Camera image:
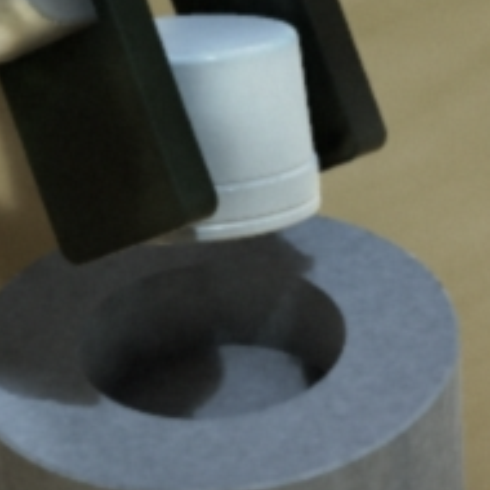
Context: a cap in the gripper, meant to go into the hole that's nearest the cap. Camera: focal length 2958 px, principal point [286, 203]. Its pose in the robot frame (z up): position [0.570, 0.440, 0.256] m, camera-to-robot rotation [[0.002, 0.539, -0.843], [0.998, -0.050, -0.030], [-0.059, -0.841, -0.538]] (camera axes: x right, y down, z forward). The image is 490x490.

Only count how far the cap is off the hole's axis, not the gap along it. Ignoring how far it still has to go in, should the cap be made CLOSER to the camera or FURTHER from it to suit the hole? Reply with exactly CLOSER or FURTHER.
FURTHER
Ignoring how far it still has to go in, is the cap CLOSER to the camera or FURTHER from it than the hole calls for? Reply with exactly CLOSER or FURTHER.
CLOSER
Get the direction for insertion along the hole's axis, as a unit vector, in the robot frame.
[0.00, 0.00, -1.00]
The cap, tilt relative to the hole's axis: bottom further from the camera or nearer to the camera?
nearer
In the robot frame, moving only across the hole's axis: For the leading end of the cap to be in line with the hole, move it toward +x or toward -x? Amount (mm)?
-x, 2.3 mm
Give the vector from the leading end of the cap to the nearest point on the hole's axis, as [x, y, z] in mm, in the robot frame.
[-2.3, 0.7, 0.0]
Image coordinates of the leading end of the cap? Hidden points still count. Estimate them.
[193, 212]
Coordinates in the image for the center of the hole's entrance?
[210, 338]
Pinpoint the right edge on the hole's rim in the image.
[345, 325]
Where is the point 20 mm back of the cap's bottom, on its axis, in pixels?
[183, 59]
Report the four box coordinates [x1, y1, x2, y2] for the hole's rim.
[76, 262, 345, 419]
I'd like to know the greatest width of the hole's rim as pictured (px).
270 px
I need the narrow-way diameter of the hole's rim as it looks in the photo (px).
155 px
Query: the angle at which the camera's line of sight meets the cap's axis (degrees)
76 degrees
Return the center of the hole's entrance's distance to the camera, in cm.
39.4 cm
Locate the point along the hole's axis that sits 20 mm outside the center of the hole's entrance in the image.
[199, 211]
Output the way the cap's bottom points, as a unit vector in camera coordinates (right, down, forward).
[0.05, 0.97, 0.24]
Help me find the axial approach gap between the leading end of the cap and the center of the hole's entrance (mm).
21.4 mm
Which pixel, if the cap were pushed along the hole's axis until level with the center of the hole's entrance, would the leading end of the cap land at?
[205, 348]
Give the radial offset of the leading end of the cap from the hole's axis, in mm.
2.4 mm
